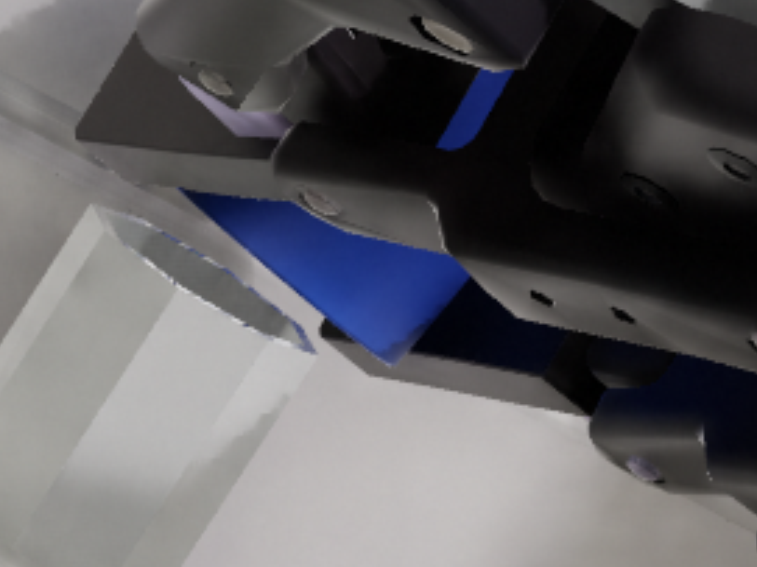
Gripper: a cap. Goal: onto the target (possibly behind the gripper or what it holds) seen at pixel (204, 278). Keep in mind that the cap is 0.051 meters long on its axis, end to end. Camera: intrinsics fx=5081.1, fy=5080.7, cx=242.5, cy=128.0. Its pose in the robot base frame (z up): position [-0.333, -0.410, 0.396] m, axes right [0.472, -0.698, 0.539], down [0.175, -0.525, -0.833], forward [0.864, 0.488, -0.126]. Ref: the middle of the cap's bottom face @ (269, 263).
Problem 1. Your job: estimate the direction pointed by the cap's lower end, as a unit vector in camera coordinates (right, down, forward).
[-0.65, 0.76, 0.02]
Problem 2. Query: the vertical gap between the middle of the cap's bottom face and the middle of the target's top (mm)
3.3 mm
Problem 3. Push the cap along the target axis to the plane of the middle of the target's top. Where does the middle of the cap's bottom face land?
(250, 293)
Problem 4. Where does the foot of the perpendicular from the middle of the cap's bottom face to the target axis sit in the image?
(223, 248)
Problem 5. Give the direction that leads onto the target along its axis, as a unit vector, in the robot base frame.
[0.00, 0.00, -1.00]
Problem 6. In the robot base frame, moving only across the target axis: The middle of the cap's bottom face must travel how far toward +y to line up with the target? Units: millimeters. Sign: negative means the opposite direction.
0.1
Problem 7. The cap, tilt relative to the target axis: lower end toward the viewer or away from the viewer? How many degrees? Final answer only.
toward, 6°
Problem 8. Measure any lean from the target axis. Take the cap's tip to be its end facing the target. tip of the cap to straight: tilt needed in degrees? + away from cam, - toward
+6°
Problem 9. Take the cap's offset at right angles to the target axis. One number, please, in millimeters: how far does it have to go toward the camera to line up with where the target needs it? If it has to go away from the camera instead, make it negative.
+7.7 mm
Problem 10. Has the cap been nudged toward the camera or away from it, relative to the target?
Away from it
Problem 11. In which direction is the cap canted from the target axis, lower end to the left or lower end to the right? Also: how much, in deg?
left, 7°
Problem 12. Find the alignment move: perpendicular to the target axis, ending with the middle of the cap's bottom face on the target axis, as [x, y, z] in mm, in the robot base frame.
[-8.9, 0.1, 0.0]
